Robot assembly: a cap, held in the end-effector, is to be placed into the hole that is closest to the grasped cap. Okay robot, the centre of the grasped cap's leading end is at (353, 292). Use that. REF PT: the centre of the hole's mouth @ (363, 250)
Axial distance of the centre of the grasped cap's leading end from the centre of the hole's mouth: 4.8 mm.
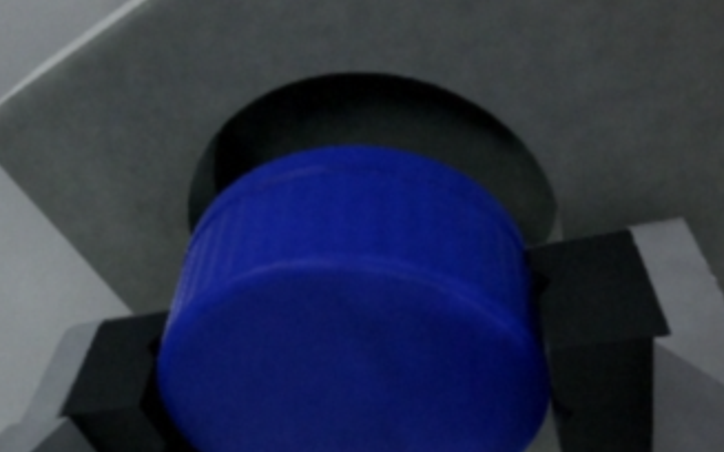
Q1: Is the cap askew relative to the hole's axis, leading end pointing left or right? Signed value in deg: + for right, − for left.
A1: -7

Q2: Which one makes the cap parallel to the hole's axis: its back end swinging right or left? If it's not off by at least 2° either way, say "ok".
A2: Left

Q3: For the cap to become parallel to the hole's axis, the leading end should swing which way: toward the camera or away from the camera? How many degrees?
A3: Away, 1°

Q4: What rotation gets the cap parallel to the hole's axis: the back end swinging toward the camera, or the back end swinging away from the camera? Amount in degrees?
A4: Toward, 1°

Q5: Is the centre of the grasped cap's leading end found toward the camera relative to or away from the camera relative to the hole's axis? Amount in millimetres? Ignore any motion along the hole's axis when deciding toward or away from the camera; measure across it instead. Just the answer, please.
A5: Away, 2.8 mm

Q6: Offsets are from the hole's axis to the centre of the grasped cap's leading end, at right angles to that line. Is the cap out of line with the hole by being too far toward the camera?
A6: No
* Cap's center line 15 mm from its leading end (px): (346, 388)
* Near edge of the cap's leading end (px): (392, 145)
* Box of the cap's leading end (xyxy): [187, 143, 530, 400]
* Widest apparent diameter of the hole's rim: 376 px
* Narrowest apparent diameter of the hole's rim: 302 px
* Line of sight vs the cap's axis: 42°
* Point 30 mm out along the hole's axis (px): (312, 443)
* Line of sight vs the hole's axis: 37°
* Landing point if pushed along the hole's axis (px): (360, 268)
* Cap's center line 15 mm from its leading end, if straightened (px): (329, 383)
